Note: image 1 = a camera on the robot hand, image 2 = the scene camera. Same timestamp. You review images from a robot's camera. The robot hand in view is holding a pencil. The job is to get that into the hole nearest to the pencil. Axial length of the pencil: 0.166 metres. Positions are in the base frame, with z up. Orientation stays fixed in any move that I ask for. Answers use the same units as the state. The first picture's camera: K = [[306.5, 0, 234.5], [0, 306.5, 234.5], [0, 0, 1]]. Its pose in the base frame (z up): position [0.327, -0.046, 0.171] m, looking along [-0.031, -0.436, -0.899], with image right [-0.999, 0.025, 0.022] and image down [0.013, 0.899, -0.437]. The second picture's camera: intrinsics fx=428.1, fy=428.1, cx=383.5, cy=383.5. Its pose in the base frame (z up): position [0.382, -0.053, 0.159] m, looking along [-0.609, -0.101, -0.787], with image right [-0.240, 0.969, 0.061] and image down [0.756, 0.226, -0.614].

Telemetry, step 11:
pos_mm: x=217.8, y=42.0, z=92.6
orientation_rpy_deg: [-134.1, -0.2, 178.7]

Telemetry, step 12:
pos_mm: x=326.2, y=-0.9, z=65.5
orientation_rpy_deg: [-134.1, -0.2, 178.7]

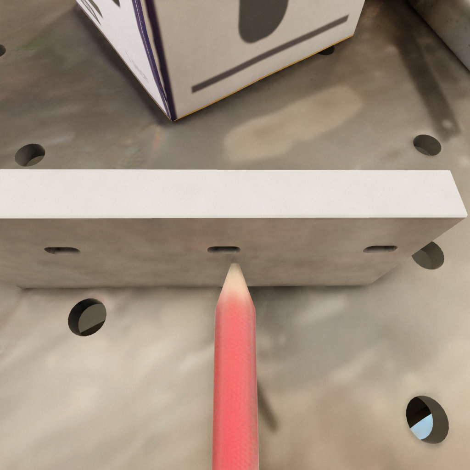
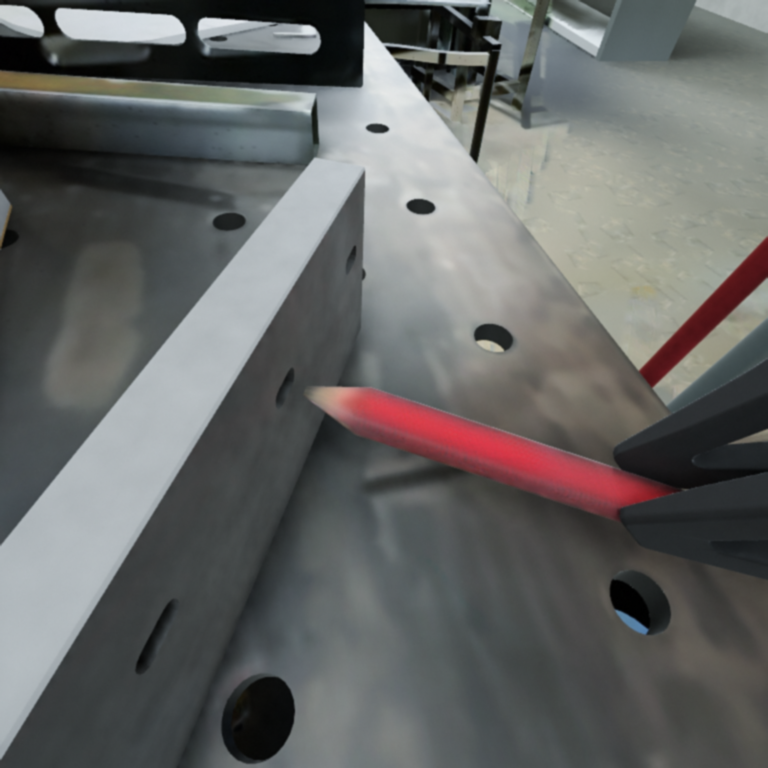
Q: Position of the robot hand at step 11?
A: x=217.8, y=42.0, z=92.6
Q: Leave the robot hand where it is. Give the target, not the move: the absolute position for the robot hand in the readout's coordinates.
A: x=326.2, y=-0.9, z=65.5
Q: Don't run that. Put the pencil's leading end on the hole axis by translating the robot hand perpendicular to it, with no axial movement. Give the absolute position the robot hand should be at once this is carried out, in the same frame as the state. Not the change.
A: x=329.9, y=-0.9, z=70.1
